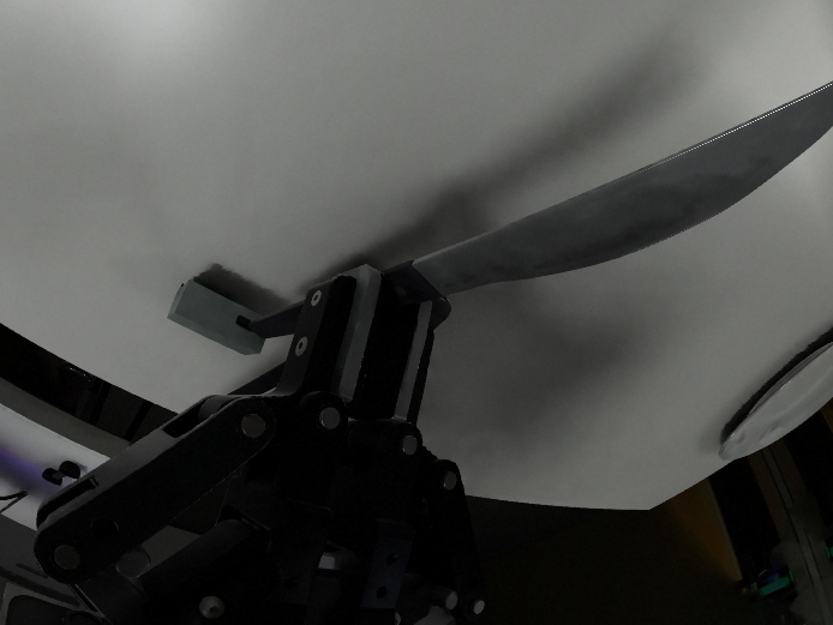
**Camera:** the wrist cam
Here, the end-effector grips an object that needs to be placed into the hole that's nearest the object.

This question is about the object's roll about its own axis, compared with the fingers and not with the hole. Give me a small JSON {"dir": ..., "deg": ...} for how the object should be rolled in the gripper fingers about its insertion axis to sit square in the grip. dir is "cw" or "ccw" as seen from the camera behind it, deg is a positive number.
{"dir": "ccw", "deg": 16}
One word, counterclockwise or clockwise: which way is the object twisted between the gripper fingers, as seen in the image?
clockwise
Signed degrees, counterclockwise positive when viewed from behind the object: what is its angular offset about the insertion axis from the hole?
-15
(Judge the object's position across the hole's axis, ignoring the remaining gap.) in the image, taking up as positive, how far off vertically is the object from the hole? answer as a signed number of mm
-3.9 mm
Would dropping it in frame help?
No
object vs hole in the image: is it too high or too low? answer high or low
low
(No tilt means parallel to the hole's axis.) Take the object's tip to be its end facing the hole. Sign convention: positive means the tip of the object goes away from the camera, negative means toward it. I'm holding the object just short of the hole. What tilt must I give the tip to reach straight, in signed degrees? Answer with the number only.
5
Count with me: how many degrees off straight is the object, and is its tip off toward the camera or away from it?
5 degrees, toward the camera.
